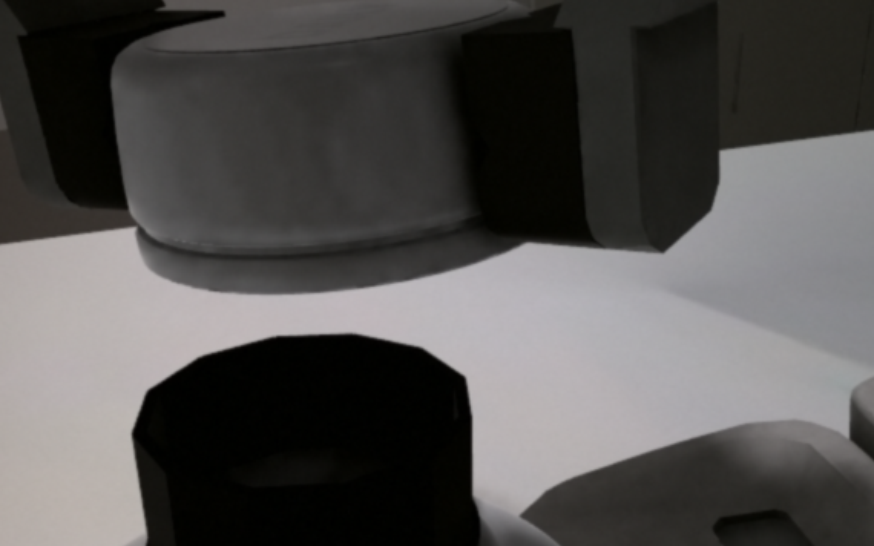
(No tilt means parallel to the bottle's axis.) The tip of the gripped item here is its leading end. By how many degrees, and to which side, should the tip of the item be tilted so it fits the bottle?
6° to the left

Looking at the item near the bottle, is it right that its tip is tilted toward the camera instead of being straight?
Yes

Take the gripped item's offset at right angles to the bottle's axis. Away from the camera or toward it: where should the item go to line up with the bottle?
Away from it

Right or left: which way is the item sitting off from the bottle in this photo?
right
